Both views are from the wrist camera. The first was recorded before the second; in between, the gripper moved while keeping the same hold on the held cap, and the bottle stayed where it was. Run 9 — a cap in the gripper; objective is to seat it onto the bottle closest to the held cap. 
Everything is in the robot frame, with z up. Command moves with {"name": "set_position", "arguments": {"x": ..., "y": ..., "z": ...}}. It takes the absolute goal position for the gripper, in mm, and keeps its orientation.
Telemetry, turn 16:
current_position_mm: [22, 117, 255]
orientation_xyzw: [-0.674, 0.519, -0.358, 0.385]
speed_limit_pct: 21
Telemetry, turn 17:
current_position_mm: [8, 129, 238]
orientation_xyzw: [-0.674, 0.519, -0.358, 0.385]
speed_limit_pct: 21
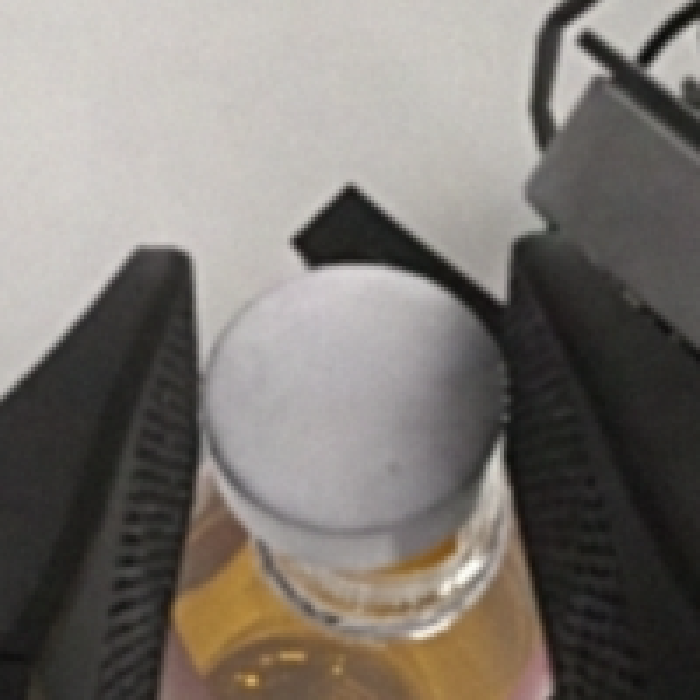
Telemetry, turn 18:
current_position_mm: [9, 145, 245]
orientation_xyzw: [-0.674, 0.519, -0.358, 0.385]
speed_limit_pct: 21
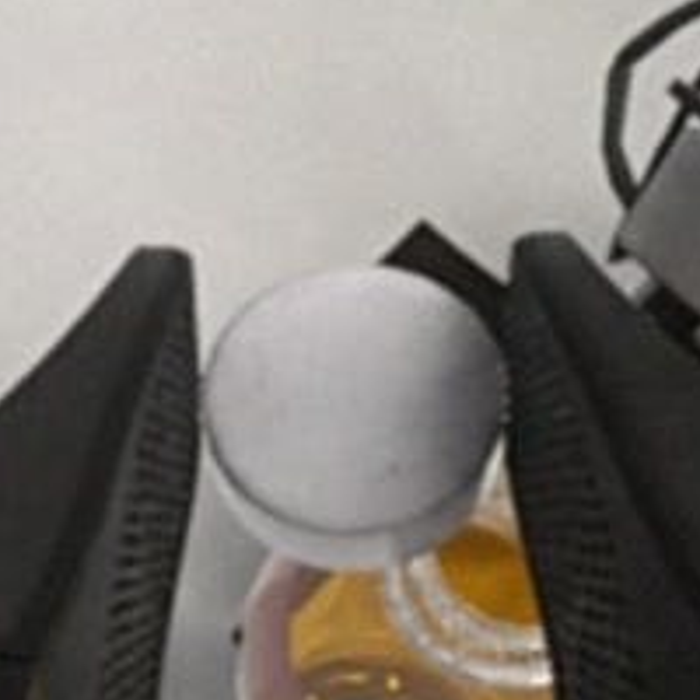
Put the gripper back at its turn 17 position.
{"name": "set_position", "arguments": {"x": 8, "y": 129, "z": 238}}
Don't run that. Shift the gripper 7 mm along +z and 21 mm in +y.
{"name": "set_position", "arguments": {"x": 9, "y": 166, "z": 252}}
